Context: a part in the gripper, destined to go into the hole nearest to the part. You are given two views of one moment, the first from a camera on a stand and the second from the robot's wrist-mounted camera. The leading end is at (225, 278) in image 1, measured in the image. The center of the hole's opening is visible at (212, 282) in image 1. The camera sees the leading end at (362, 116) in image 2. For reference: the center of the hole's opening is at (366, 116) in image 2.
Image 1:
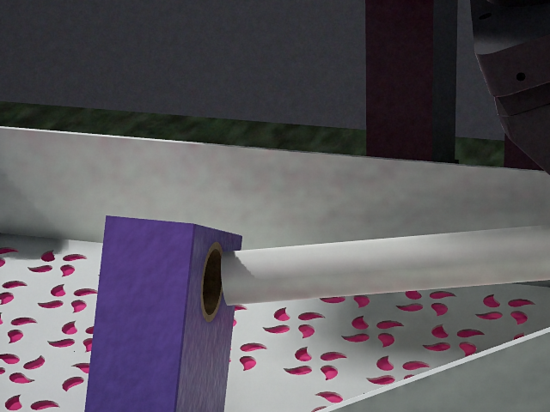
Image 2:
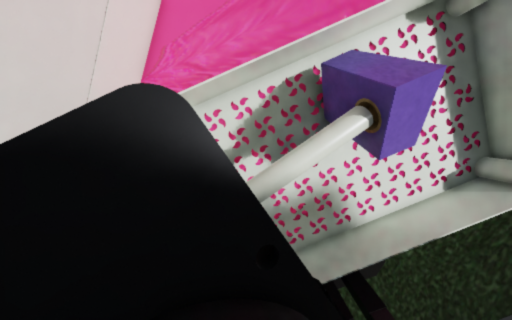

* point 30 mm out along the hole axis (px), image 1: (301, 291)
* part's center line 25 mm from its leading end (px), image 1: (301, 272)
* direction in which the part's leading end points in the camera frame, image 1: [-0.99, 0.09, 0.13]
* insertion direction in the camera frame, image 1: [-0.97, -0.09, 0.24]
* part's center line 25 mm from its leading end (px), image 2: (333, 136)
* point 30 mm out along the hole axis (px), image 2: (328, 132)
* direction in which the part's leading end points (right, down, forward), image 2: [0.82, -0.57, 0.04]
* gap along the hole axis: 5 mm
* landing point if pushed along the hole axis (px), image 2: (368, 113)
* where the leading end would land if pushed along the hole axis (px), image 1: (211, 277)

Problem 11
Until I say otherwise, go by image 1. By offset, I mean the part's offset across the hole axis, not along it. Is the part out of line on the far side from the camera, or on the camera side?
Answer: On the camera side, 3 mm.

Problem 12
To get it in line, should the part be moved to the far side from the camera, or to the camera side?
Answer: To the far side from the camera, 3 mm.

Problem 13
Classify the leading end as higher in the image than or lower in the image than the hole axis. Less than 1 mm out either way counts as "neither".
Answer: higher

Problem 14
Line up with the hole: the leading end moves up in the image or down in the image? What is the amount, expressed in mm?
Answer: 2 mm down

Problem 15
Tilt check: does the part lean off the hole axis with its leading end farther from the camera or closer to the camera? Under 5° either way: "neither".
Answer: closer

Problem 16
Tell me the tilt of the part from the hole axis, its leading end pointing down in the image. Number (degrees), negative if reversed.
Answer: 10

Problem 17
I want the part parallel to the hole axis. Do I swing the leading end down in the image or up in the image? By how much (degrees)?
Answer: 10° up
